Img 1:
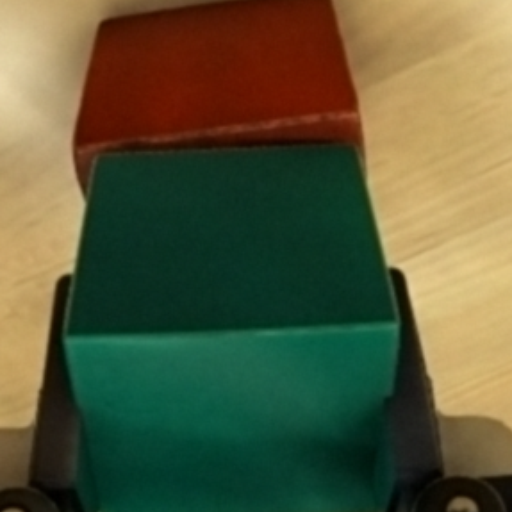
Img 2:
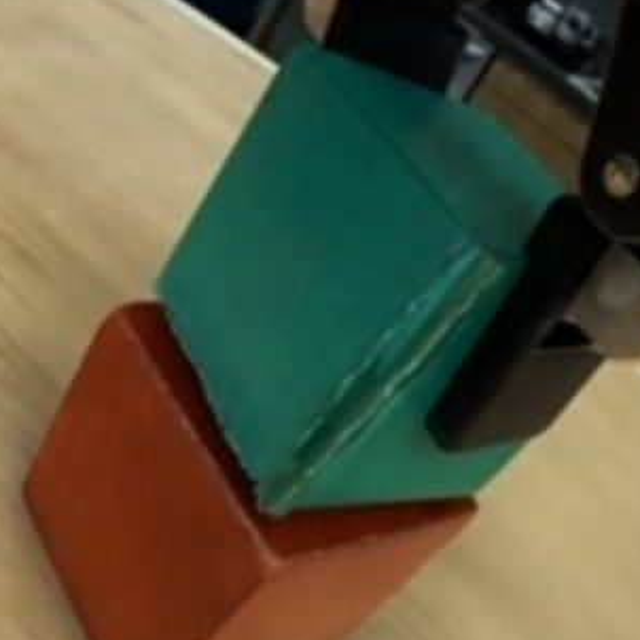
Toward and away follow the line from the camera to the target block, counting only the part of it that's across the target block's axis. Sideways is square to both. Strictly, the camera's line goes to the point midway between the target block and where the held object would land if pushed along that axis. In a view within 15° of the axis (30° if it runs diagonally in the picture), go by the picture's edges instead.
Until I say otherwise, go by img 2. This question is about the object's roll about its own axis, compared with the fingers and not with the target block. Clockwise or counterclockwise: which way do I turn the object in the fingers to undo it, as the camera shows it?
clockwise
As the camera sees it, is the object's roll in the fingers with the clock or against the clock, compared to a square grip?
against the clock
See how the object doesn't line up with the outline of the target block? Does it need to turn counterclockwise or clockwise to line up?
counterclockwise
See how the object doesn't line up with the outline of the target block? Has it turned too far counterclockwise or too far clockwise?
clockwise
